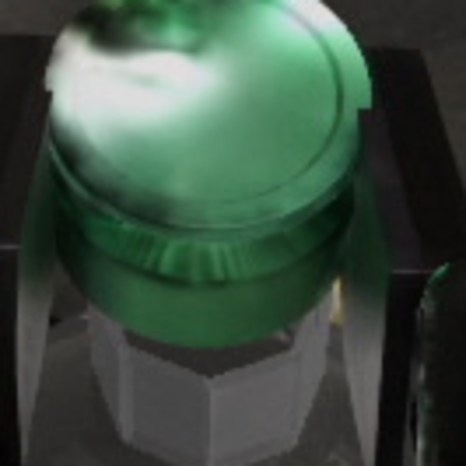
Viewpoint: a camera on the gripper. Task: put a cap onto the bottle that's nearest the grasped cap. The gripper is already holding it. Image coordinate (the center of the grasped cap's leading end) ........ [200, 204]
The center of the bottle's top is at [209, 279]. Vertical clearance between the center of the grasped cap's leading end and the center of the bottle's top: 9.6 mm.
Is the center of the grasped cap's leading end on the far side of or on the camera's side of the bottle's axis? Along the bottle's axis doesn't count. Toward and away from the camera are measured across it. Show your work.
Bottom at [200, 204], bottle at [209, 279]
Gap along the axis ≈ 9.6 mm
Pushed straight on, it lands at [199, 262]
Its miss has a component of 16.3 px away from the camera
Scale that way ≈ 8.2 px/mm
Offset = 16.3 / 8.2 = 2.0 mm
=> far side

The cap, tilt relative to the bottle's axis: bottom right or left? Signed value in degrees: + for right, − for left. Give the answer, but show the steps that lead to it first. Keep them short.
Bottom at [200, 204]
10 mm back along its center line: [201, 147]
If it were straight, that would be at [200, 137]
The difference has a component of 1.1 px right
At about 10.6 px/mm, that's 1.1 / 10.6 = 0.1 mm
Its top leans asin(0.1 / 10) = 1° that way, so its bottom points left
=> -1

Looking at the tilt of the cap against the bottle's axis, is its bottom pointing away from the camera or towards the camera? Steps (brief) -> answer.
Bottom at [200, 204]
10 mm back along its center line: [201, 147]
If it were straight, that would be at [200, 137]
The difference has a component of 8.9 px towards the camera
At about 8.18 px/mm, that's 8.9 / 8.18 = 1.1 mm
Its top leans asin(1.1 / 10) = 6° that way, so its bottom points away from the camera
=> away
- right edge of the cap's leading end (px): [356, 210]
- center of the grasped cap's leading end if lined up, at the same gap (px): [210, 221]
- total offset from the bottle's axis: 2.2 mm
